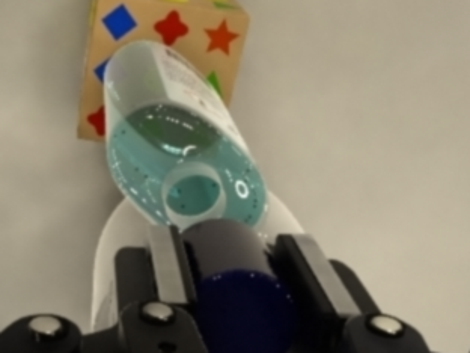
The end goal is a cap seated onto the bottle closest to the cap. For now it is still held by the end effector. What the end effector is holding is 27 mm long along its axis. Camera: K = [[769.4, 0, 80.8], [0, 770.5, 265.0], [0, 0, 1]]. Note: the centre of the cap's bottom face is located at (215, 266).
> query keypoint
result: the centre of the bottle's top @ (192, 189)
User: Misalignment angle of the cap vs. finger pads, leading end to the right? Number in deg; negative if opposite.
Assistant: 0
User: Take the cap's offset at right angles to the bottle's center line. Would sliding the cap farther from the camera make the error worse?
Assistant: Yes
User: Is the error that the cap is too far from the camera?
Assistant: Yes
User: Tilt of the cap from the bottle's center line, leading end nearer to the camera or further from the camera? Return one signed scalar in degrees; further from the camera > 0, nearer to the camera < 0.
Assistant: 0
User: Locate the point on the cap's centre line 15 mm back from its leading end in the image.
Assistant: (227, 298)
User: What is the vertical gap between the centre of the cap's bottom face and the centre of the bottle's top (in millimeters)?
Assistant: 32
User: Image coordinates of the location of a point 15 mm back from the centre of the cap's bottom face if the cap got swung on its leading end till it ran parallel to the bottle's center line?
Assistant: (226, 299)
